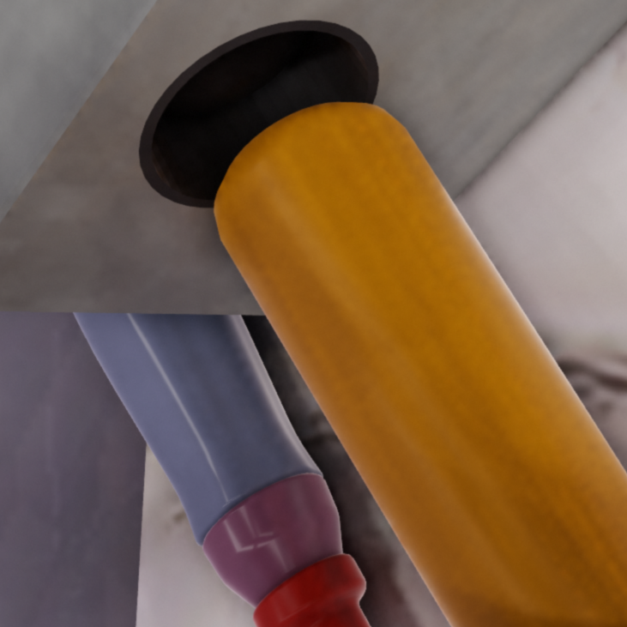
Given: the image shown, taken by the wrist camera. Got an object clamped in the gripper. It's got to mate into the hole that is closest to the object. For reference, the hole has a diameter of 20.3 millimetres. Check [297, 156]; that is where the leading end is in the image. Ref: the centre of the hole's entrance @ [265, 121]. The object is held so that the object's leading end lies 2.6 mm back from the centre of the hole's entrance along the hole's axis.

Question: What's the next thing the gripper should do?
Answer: Swing the object's rear end 4 degrees nearer to the camera, pivoting on its leading end. Shift the object 0.8 mm to the left and 3.4 mm nearer to the camera. Then guide it straight in.
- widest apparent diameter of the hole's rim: 234 px
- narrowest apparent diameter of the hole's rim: 141 px
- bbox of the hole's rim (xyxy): [152, 31, 368, 200]
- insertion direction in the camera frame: [-0.49, -0.73, 0.47]
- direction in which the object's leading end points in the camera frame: [-0.51, -0.75, 0.41]
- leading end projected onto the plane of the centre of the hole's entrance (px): [284, 135]
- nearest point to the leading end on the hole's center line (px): [277, 142]
